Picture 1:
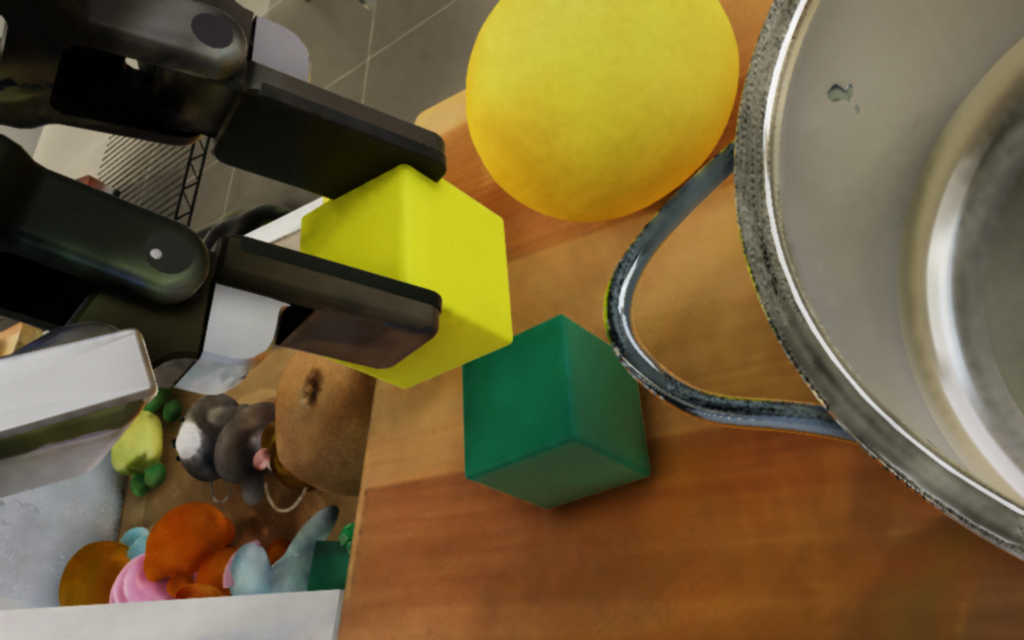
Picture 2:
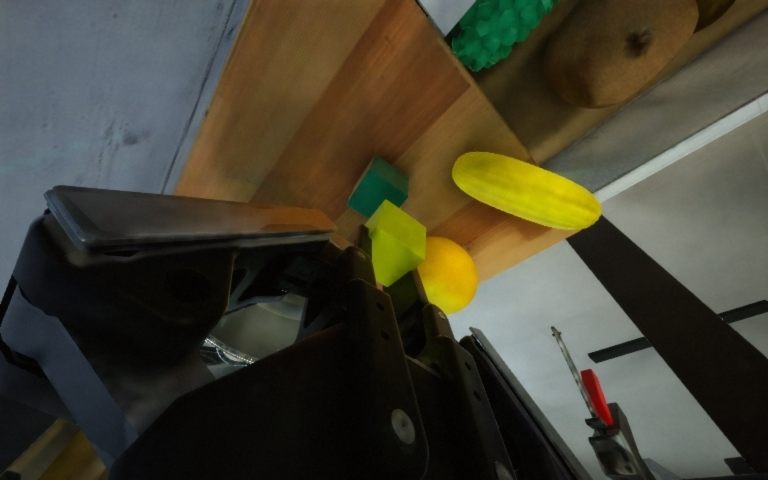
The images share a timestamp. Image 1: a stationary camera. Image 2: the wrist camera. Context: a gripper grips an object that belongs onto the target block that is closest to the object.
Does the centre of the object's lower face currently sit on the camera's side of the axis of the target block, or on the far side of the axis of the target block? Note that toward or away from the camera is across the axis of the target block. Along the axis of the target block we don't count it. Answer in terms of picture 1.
Far side
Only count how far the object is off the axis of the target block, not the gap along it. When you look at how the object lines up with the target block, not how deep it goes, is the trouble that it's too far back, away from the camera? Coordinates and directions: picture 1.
Yes
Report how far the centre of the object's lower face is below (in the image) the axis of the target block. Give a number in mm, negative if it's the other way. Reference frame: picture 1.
-11
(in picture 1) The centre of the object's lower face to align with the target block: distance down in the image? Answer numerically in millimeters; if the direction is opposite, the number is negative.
+11
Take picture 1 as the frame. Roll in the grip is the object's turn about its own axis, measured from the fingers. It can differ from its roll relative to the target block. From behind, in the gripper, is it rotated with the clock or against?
against
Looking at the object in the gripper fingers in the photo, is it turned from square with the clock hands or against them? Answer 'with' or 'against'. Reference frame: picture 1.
against
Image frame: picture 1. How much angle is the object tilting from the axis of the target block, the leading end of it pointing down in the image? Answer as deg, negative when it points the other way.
-1.9
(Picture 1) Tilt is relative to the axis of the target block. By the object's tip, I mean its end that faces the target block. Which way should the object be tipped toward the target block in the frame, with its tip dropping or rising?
dropping
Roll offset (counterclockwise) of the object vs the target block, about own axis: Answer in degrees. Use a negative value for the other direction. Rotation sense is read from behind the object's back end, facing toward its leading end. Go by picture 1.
-1.2
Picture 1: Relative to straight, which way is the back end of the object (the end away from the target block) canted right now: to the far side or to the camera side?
Camera side
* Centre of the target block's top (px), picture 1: [512, 395]
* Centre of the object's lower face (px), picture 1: [455, 304]
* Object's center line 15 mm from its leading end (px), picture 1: [403, 277]
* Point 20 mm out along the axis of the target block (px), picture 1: [447, 362]
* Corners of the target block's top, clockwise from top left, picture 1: [459, 358], [562, 310], [575, 438], [462, 480]
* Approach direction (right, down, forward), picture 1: [0.63, 0.38, 0.67]
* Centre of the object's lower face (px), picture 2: [391, 229]
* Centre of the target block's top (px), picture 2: [376, 201]
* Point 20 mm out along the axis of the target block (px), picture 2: [372, 218]
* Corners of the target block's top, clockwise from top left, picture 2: [368, 169], [409, 197], [383, 228], [345, 205]
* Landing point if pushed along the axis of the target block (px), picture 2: [394, 213]
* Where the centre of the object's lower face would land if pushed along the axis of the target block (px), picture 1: [511, 337]
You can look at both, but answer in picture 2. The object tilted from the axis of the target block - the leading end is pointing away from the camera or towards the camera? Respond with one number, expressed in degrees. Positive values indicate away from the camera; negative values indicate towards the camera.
+0.7
